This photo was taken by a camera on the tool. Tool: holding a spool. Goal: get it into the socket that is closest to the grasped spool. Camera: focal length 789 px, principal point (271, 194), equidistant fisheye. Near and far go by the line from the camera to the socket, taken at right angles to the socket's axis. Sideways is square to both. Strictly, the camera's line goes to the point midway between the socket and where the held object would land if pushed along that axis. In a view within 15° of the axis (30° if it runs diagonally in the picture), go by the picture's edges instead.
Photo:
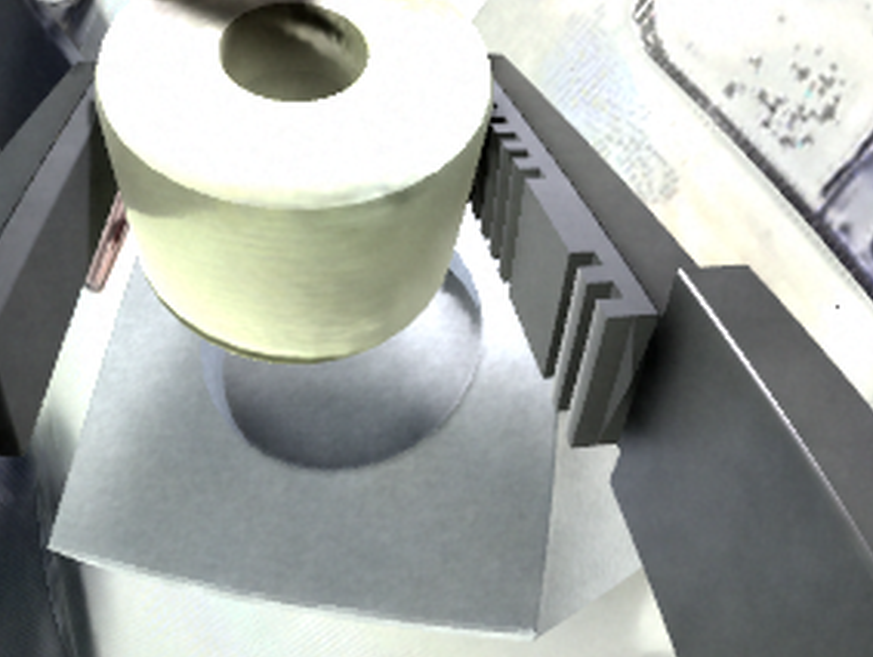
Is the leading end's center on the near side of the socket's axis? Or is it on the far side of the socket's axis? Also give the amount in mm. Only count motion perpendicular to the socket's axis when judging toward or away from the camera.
2.5 mm to the far side
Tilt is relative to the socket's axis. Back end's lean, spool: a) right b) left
a
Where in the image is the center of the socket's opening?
(336, 328)
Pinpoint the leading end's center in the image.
(295, 223)
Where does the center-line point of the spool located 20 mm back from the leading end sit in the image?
(294, 116)
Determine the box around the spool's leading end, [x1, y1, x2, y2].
[138, 109, 451, 368]
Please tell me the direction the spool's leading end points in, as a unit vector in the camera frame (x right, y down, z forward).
[0.02, 0.63, 0.78]
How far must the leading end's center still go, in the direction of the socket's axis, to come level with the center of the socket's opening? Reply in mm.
26.8 mm
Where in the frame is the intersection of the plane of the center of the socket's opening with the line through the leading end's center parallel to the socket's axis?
(338, 312)
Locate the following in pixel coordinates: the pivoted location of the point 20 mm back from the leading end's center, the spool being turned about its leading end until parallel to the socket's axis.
(248, 129)
